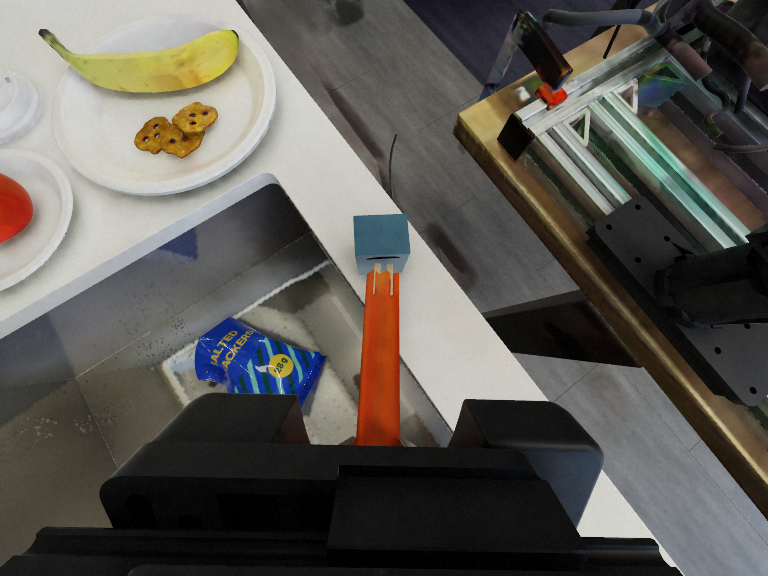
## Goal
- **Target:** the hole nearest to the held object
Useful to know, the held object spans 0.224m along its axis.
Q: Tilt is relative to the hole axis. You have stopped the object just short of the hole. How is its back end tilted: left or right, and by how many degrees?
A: Left, 5°

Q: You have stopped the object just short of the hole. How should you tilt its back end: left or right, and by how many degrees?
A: Right, 5°

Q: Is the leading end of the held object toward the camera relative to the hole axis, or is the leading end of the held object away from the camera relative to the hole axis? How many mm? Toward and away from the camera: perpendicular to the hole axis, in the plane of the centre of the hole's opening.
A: Unclear from this view: probably between 0.0 mm and 11.0 mm away. I'd look again from closer, or from another side.
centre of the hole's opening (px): [383, 257]

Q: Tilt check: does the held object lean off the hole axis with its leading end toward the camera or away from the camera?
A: away
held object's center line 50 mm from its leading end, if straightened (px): [388, 327]
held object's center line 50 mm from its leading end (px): [381, 323]
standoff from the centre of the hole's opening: 4.6 mm
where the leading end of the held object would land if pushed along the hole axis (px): [383, 259]
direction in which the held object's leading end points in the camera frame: [0.03, -0.88, 0.47]
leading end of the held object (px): [383, 264]
